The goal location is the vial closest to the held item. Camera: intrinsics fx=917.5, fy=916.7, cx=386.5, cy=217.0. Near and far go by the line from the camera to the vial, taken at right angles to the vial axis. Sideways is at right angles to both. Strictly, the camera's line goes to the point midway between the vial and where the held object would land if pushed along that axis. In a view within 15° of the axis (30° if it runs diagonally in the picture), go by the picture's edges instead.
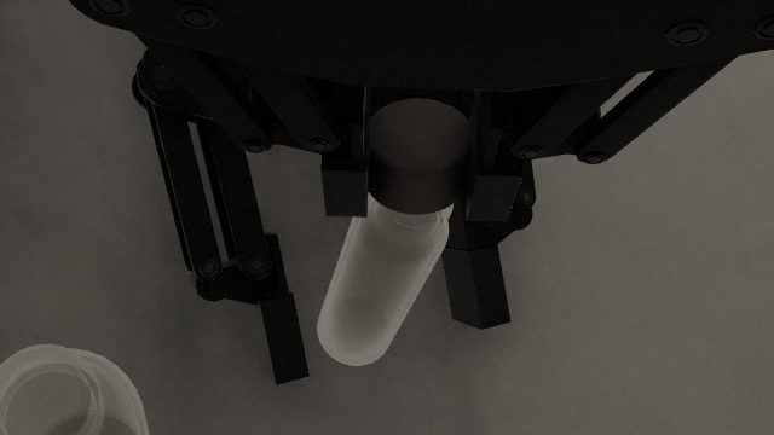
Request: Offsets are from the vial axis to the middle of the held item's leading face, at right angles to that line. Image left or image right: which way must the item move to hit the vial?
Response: Image right
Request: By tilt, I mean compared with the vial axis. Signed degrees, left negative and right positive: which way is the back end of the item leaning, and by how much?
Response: -14°
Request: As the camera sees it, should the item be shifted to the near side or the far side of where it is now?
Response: the near side
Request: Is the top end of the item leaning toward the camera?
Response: No
